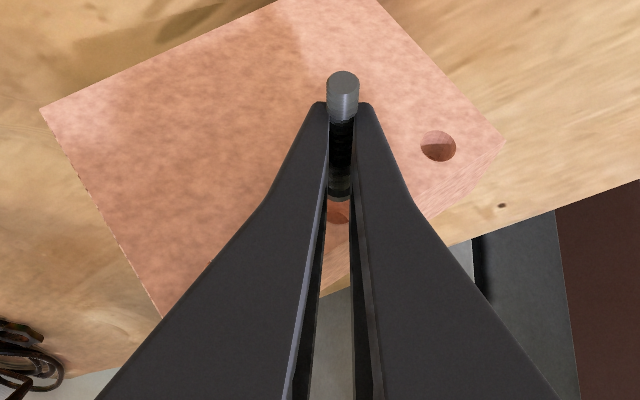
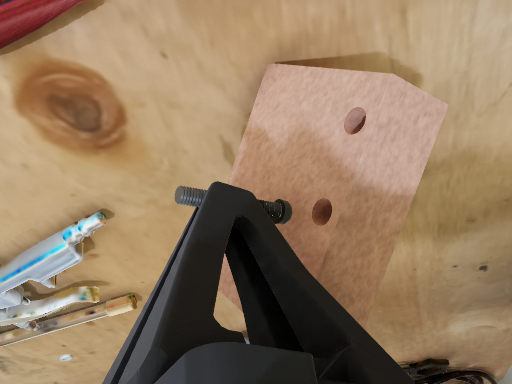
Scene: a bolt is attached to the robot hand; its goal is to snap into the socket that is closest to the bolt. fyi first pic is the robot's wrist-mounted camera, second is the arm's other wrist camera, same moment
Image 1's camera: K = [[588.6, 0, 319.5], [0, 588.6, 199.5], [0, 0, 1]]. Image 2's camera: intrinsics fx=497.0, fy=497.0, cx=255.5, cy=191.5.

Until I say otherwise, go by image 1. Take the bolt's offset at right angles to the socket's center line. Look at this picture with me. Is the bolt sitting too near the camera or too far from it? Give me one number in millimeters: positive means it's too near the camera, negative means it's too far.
+4 mm
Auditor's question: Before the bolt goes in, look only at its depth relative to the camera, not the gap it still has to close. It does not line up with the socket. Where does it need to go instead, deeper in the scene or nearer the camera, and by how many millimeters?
Deeper in the scene, 4 mm
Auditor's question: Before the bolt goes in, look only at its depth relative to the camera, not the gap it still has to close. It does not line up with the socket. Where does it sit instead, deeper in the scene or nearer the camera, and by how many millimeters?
Nearer the camera, 4 mm
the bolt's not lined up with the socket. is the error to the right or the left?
to the left
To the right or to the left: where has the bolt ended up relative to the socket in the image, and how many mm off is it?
To the left, 1 mm
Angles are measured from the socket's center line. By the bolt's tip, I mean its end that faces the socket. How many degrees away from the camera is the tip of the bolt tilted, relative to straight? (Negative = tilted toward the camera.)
1.6°
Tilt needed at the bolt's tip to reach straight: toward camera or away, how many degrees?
Toward, 1.6°
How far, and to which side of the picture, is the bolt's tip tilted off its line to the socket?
4.8° to the right
